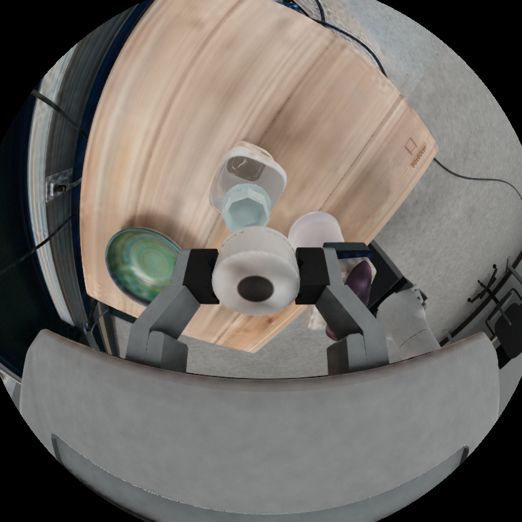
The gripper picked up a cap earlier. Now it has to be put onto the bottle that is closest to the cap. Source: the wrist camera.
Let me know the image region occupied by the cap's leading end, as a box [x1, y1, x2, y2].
[219, 225, 295, 287]
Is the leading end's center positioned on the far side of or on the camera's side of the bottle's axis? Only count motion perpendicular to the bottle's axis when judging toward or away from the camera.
far side
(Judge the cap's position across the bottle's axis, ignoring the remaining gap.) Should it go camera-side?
Yes.
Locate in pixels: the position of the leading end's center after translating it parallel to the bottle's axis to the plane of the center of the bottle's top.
x=254, y=222
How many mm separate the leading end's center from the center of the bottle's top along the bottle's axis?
34 mm
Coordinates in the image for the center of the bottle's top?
x=246, y=217
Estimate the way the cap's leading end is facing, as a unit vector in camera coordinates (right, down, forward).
[0.02, -0.60, 0.80]
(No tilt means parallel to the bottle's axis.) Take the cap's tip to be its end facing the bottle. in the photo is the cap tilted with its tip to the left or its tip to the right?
right
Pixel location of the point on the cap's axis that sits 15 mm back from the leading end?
x=255, y=284
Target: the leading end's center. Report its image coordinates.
x=257, y=259
